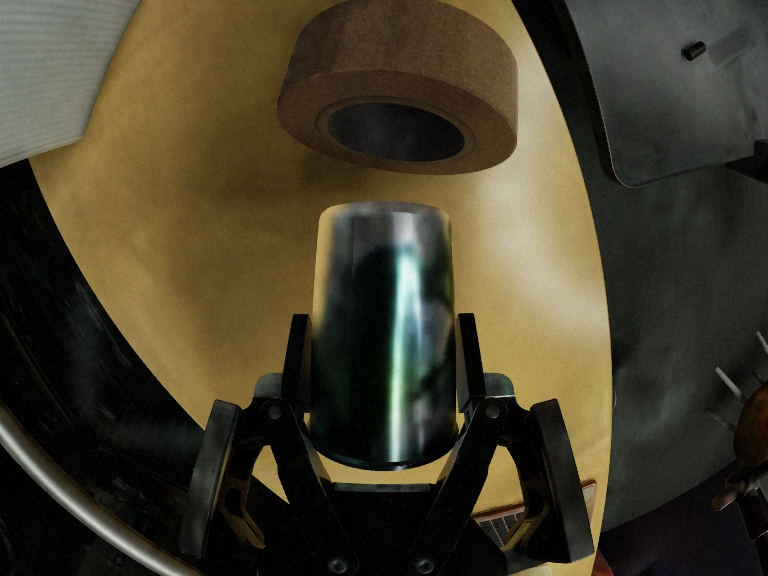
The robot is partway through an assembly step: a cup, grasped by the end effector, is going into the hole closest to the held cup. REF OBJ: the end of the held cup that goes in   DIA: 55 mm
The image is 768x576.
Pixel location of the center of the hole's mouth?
(394, 136)
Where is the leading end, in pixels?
(385, 210)
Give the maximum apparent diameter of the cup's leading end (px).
123
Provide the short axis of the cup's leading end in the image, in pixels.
19
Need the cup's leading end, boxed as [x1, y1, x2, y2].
[323, 199, 447, 217]
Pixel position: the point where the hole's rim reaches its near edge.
(399, 104)
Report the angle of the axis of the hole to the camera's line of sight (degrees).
66.2
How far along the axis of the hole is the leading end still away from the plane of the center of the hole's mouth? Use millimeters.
31.8 mm
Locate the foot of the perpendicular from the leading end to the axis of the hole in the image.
(383, 209)
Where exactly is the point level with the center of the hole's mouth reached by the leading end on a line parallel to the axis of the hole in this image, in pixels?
(396, 137)
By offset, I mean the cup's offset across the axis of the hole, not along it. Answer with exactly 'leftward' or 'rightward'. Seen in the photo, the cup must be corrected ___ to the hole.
leftward
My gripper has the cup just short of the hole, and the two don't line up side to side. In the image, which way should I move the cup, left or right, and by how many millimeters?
Left, 0.6 mm
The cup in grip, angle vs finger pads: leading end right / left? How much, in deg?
1.1° right
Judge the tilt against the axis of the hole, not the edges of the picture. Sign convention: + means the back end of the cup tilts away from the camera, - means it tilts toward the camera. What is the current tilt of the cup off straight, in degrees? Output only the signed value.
+2.6
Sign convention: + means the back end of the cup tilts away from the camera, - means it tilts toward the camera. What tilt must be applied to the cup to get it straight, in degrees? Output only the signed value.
-2.6
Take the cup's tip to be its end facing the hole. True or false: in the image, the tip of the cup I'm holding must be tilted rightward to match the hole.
True
